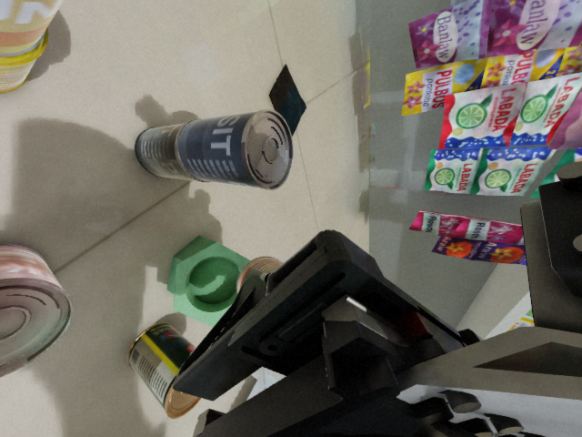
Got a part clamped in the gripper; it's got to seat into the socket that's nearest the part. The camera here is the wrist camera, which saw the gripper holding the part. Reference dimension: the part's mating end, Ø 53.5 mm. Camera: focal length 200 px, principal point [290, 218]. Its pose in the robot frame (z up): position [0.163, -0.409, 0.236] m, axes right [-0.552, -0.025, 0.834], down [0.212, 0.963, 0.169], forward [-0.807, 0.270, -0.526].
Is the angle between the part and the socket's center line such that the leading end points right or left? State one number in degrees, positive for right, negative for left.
-5
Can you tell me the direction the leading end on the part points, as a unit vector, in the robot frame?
[-0.50, 0.30, -0.81]
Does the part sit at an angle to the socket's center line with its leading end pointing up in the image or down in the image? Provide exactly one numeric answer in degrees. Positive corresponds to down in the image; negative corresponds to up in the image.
-4
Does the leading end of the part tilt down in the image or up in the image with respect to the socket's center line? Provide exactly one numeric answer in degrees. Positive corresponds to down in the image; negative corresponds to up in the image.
-4
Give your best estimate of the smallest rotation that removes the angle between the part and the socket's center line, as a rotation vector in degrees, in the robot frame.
[4, 4, -1]
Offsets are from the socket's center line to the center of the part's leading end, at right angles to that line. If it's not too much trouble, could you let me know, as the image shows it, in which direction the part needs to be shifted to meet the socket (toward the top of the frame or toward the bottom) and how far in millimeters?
Toward the bottom of the frame, 3.9 mm
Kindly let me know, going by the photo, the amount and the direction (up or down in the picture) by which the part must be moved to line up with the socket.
Down, 3.9 mm
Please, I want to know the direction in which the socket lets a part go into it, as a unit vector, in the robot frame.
[-0.55, 0.37, -0.75]
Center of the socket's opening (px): [215, 283]
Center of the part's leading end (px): [263, 283]
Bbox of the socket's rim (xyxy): [185, 256, 242, 312]
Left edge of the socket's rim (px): [185, 285]
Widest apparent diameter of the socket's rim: 60 px
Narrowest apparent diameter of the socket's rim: 53 px
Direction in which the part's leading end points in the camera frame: [-0.41, 0.05, 0.91]
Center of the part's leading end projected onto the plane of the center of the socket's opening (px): [257, 277]
